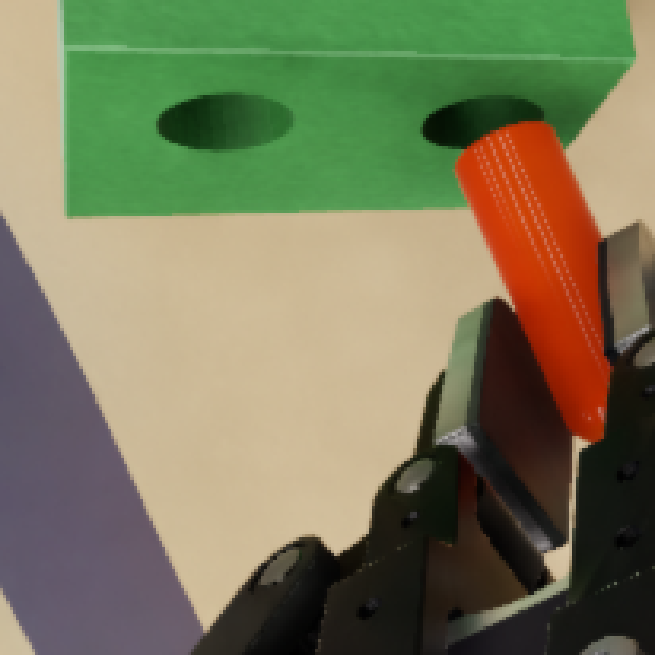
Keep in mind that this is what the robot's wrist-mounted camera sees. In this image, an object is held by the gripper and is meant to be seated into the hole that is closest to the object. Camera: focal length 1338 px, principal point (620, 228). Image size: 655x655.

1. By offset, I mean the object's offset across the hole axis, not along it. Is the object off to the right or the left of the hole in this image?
The right
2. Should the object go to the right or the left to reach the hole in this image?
The left
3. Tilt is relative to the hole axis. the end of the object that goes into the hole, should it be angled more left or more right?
right
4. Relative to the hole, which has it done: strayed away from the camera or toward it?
toward
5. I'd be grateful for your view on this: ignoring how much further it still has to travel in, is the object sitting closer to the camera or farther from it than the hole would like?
closer
